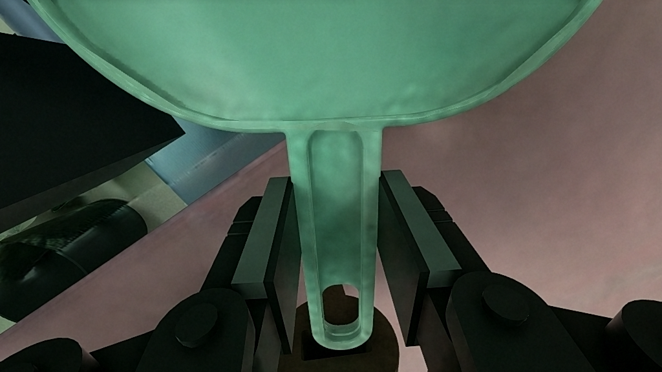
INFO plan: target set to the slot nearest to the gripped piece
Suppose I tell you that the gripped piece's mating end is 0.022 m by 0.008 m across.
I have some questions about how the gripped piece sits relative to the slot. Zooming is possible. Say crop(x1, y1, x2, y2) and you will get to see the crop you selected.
crop(200, 52, 520, 372)
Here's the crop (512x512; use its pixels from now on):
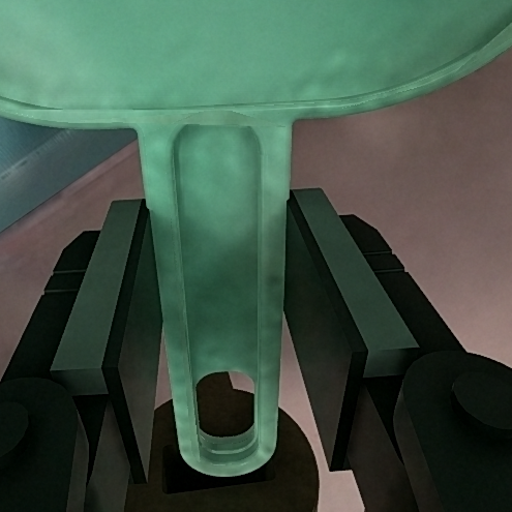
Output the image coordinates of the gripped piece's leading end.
[228, 462]
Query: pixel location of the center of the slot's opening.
[216, 461]
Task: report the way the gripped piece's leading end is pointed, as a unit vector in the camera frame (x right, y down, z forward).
[0.05, 0.92, 0.39]
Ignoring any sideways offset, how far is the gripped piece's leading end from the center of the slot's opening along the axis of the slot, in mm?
2.5 mm
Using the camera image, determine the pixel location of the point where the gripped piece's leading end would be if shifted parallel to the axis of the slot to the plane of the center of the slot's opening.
[228, 470]
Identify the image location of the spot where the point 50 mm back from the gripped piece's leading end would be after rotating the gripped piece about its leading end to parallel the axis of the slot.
[221, 275]
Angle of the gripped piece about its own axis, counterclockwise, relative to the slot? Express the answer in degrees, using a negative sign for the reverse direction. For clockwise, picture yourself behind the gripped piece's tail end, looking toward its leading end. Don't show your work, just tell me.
-4.4
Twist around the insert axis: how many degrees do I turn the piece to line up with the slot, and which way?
4.4°, counterclockwise
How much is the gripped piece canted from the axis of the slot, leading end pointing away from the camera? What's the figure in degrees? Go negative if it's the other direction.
1.1
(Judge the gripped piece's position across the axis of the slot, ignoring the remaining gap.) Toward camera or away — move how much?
2.2 mm away from the camera.
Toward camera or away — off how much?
2.2 mm toward the camera.
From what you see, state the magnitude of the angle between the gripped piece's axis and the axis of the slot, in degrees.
1.2 deg
